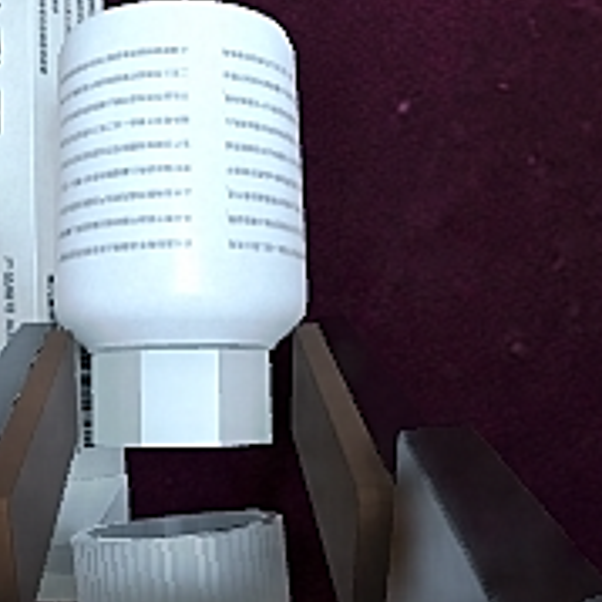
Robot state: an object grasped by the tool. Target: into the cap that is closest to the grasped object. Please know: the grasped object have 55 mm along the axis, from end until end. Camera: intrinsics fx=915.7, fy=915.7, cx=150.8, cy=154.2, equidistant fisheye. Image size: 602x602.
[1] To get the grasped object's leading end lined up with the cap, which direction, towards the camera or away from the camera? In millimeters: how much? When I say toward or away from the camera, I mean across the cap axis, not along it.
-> Hard to tell from this view: probably between 4 mm away and 23 mm away. A closer look or another angle would help.
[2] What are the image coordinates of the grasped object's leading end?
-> (182, 444)
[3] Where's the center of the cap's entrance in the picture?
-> (177, 524)
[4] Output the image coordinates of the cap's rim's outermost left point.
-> (85, 532)
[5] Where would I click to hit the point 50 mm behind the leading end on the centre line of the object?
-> (176, 78)
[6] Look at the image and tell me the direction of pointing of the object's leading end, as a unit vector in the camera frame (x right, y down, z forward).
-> [0.01, 0.96, -0.28]
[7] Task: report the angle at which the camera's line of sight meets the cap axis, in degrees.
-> 84°
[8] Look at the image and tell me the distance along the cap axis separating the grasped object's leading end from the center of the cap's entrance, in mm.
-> 12 mm
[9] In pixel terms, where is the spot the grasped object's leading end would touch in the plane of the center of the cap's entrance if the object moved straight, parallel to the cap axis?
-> (191, 531)
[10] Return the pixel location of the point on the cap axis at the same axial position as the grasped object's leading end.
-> (168, 444)
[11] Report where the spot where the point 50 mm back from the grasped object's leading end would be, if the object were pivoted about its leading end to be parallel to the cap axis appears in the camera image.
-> (145, 82)
